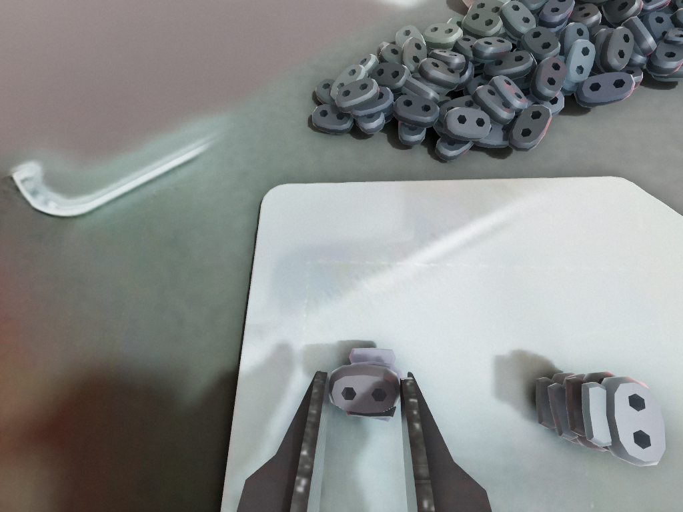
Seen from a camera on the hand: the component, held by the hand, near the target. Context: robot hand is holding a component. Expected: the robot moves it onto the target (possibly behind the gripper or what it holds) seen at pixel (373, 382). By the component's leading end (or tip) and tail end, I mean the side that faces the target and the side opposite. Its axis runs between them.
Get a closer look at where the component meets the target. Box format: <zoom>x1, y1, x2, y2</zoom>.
<zoom>290, 290, 440, 440</zoom>
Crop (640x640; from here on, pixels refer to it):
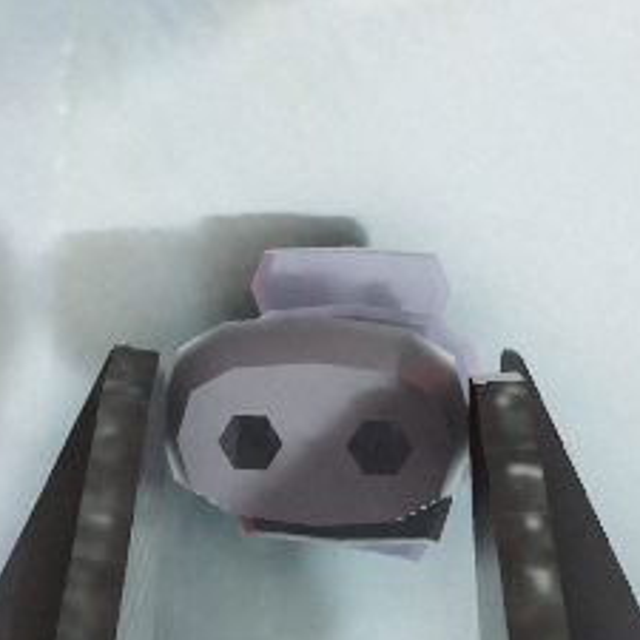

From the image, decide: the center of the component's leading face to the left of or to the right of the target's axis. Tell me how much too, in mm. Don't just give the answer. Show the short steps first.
Leading end at (315,392), target at (353,395)
Gap along the axis ≈ 6.3 mm
Pushed straight on, it lands at (315,390)
Its miss has a component of 38.1 px to the left
Scale that way ≈ 12.65 px/mm
Offset = 38.1 / 12.65 = 3.0 mm
Answer: left, 3.0 mm

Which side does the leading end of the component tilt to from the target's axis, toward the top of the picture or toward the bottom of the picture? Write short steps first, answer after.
Leading end at (315,392)
10 mm back along its center line: (314,467)
If it were straight, that would be at (314,396)
The difference has a component of 72.0 px toward the bottom of the picture
At about 16.03 px/mm, that's 72.0 / 16.03 = 4.5 mm
Its tail end leans asin(4.5 / 10) = 27° that way, so its leading end points toward the top of the picture
Answer: up
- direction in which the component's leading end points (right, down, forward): [0.08, -0.11, 0.99]
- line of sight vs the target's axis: 2°
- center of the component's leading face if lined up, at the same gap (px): (355,397)
